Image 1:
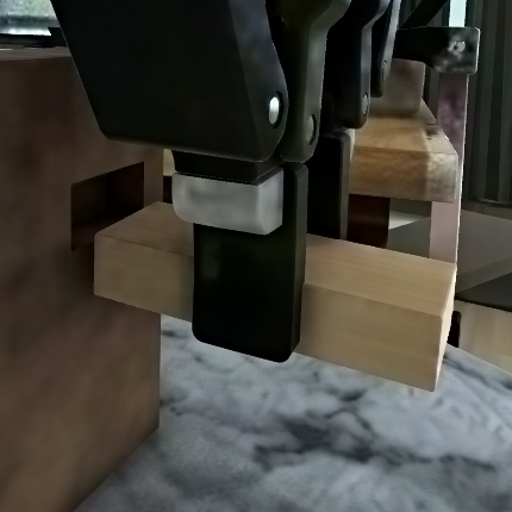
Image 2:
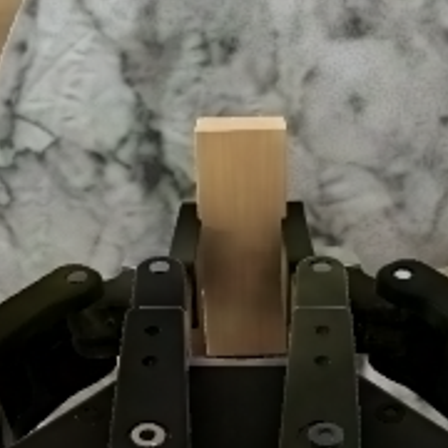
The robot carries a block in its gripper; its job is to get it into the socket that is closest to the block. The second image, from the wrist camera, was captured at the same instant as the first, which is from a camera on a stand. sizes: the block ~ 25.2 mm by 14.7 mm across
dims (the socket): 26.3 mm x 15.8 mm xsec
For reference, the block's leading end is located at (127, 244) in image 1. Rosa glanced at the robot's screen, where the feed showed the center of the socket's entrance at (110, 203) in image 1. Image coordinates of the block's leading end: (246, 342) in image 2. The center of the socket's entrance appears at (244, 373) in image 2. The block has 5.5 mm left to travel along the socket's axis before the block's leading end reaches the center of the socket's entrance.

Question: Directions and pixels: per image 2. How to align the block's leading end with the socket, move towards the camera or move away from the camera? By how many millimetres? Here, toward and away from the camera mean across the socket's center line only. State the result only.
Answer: Towards, 9 mm
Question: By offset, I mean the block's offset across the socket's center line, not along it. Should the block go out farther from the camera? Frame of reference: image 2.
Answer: No
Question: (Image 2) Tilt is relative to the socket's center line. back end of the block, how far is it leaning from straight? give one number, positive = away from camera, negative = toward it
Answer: +2°
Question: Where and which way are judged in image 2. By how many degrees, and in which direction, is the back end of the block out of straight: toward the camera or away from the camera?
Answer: 2°, away from the camera
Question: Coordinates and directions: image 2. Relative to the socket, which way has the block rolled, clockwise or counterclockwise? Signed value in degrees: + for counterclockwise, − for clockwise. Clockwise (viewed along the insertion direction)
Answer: 1
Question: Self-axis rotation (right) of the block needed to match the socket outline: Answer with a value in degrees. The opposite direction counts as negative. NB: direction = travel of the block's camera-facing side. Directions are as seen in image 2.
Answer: -1
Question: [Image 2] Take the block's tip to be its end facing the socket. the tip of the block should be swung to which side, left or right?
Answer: left
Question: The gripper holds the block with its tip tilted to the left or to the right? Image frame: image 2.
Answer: The tip is tilted to the right.
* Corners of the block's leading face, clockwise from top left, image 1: (93, 233), (157, 200), (155, 253), (92, 295)
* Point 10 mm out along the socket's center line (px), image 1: (143, 210)
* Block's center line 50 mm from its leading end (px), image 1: (324, 292)
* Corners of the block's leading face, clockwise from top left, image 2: (209, 330), (283, 329), (286, 354), (206, 356)
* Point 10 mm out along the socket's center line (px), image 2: (245, 349)
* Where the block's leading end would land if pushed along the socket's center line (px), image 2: (245, 355)
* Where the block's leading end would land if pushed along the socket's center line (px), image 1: (108, 239)
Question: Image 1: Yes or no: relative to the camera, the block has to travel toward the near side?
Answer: Yes
